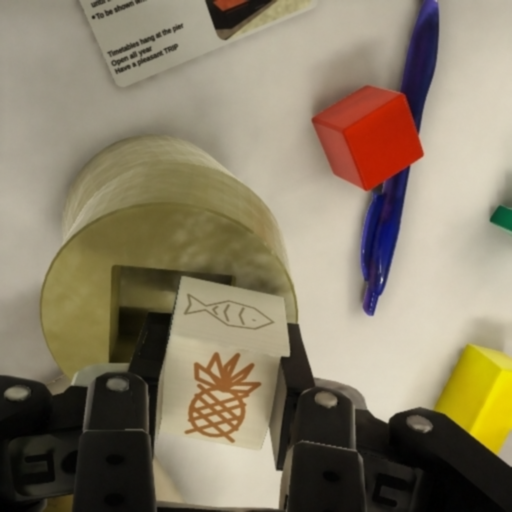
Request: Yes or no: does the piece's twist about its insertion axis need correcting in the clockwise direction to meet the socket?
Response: No

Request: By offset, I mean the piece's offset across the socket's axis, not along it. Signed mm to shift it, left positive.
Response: 15.0 mm

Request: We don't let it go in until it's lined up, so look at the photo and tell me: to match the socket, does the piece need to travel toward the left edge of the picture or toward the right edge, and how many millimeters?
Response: Toward the left edge, 15.0 mm

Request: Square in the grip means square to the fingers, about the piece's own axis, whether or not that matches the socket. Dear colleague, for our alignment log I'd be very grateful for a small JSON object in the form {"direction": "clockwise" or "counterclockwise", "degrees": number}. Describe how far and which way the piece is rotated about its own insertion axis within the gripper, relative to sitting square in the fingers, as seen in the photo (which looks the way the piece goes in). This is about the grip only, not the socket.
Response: {"direction": "clockwise", "degrees": 7}

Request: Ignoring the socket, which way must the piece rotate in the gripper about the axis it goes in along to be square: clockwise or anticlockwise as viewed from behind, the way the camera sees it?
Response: anticlockwise
